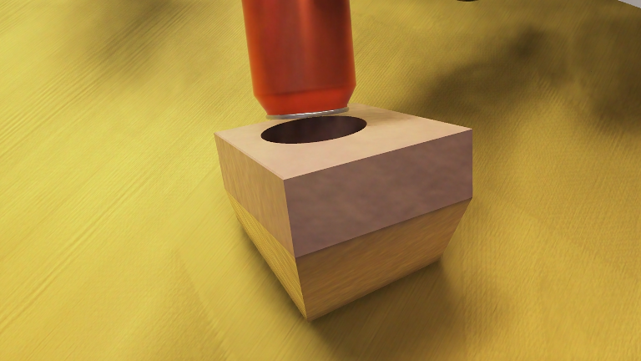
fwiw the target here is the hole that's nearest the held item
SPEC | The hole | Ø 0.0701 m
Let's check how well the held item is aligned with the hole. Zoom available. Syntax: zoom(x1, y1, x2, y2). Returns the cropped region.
zoom(190, 0, 430, 240)
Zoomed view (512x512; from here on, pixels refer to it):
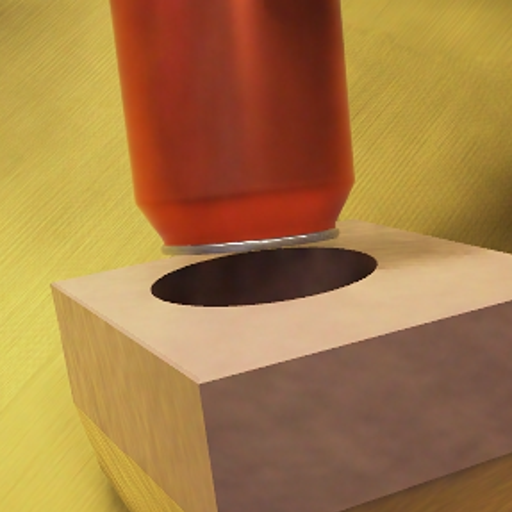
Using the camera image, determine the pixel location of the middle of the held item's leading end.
[250, 245]
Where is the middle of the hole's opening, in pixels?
[263, 274]
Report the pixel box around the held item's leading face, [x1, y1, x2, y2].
[161, 234, 339, 256]
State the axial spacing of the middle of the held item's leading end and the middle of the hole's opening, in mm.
10 mm
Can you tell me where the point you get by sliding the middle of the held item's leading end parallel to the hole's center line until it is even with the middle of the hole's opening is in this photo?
[254, 276]
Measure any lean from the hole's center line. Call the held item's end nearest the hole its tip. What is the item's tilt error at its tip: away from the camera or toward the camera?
The tip is off by 8° toward the camera.
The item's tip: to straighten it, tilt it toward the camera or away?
Away, by 8°.
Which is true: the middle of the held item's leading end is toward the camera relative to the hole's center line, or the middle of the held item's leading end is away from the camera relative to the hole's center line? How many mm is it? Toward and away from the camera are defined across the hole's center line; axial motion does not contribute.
Can't tell exactly from this view: probably between 4 mm toward and 6 mm away. A closer look or another angle would help.
